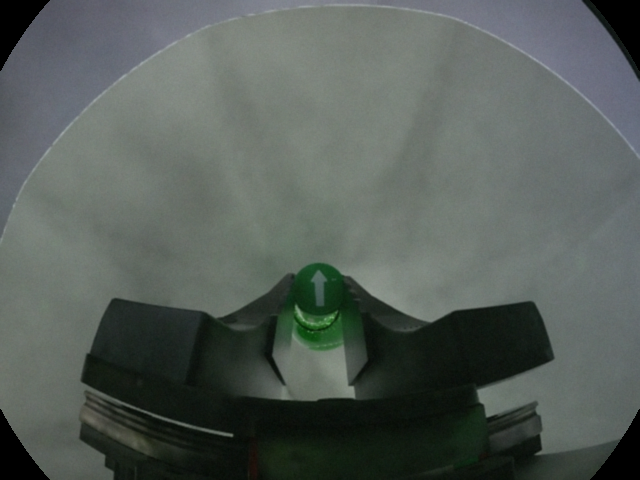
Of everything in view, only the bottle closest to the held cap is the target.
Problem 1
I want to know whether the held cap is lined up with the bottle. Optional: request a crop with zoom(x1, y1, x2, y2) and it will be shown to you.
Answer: zoom(270, 250, 370, 350)
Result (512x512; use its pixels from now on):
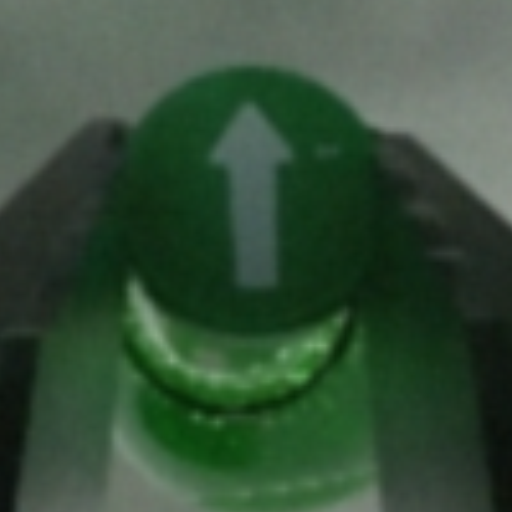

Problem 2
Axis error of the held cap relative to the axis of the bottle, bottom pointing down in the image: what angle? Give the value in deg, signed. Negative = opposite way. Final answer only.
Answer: -0.7

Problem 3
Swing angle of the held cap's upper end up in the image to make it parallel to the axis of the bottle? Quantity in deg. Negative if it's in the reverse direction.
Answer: +0.7

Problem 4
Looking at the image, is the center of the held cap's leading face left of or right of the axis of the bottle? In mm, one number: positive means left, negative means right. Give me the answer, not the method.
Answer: -3.0

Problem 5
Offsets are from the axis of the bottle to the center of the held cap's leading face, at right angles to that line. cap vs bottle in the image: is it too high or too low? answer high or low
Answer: high

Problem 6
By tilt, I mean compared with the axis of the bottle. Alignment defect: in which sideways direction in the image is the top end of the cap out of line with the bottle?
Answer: Right
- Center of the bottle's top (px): (225, 280)
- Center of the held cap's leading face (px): (249, 217)
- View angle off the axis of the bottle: 10.0°
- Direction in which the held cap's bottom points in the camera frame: [-0.03, 0.38, 0.92]
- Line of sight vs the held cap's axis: 10.6°

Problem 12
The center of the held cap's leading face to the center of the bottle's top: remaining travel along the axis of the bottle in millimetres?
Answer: Hard to tell from nearly end-on: roughly 0 to 6 mm. A side view would help.
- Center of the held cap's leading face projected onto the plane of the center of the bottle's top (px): (251, 222)
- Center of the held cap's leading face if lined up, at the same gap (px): (223, 276)
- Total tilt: 5.8°
